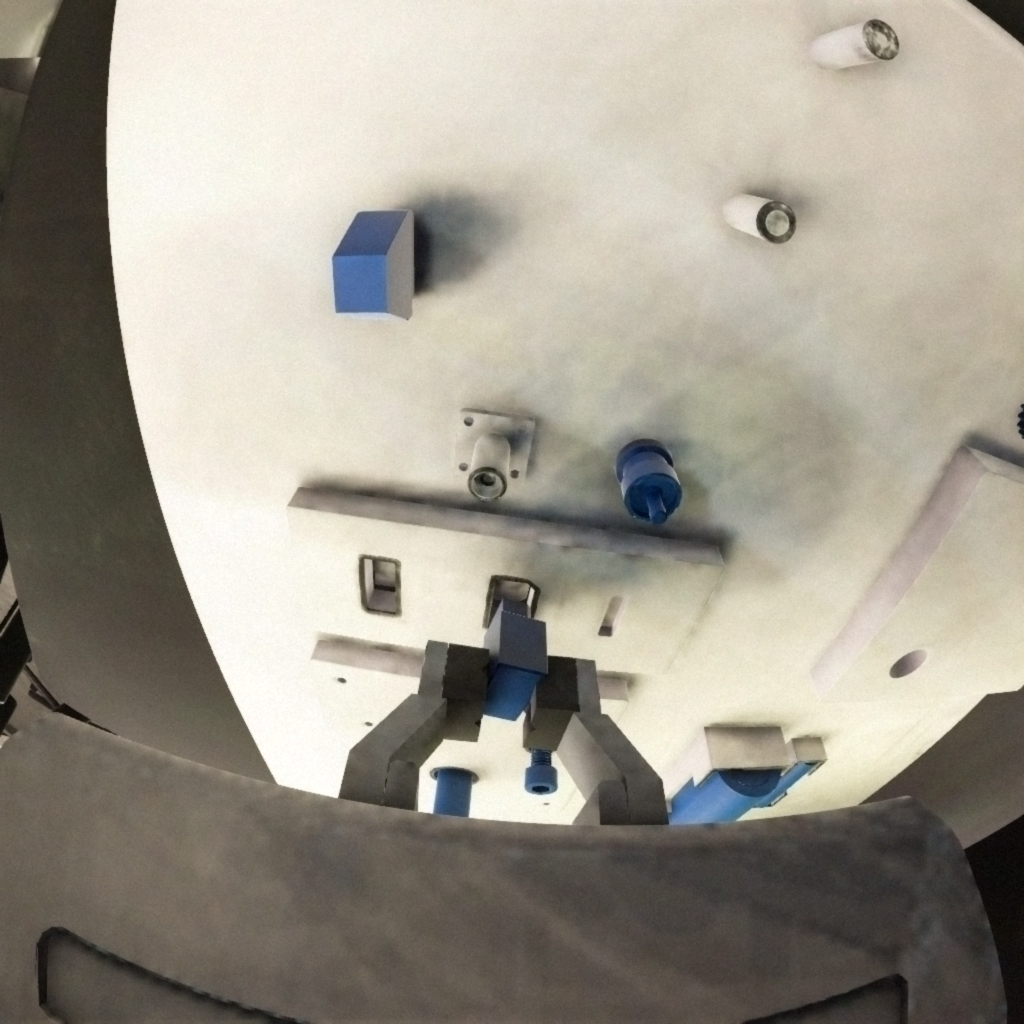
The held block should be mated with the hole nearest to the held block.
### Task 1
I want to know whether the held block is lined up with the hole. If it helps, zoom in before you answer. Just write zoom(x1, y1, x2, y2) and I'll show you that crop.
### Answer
zoom(420, 520, 600, 700)
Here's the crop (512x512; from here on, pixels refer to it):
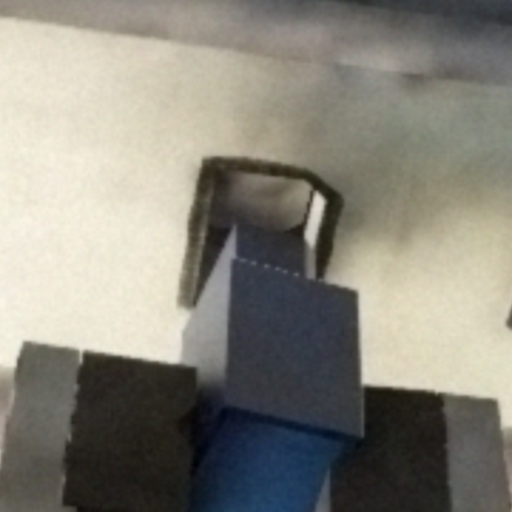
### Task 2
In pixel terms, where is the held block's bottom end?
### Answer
(249, 289)
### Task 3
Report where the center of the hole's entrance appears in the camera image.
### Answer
(258, 248)
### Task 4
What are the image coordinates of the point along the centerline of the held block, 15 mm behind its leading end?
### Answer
(245, 412)
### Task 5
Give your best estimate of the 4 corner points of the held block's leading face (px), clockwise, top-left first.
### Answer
(237, 220), (321, 243), (261, 352), (182, 332)
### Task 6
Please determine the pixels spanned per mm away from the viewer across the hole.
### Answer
6.9
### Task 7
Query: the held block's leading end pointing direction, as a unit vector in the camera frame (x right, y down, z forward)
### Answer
[0.02, -0.56, 0.83]
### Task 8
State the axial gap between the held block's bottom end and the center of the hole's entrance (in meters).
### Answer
0.0060
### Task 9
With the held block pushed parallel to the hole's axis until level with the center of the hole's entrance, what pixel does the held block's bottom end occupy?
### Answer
(252, 243)
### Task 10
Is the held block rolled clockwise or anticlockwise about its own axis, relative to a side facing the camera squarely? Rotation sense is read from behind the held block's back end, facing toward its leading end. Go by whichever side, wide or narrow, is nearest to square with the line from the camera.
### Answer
Clockwise
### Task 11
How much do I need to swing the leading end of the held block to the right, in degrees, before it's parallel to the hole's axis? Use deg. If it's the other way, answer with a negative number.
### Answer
1
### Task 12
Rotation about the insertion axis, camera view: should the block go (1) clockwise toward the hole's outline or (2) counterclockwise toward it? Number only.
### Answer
2
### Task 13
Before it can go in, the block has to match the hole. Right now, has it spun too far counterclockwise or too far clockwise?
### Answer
clockwise
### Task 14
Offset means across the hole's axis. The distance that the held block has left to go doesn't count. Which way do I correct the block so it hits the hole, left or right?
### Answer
right
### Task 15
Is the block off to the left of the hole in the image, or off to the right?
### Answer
It's off to the left.
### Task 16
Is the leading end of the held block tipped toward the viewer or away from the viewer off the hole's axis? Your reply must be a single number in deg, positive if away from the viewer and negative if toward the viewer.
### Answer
3
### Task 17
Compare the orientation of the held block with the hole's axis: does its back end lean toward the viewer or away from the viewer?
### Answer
Toward
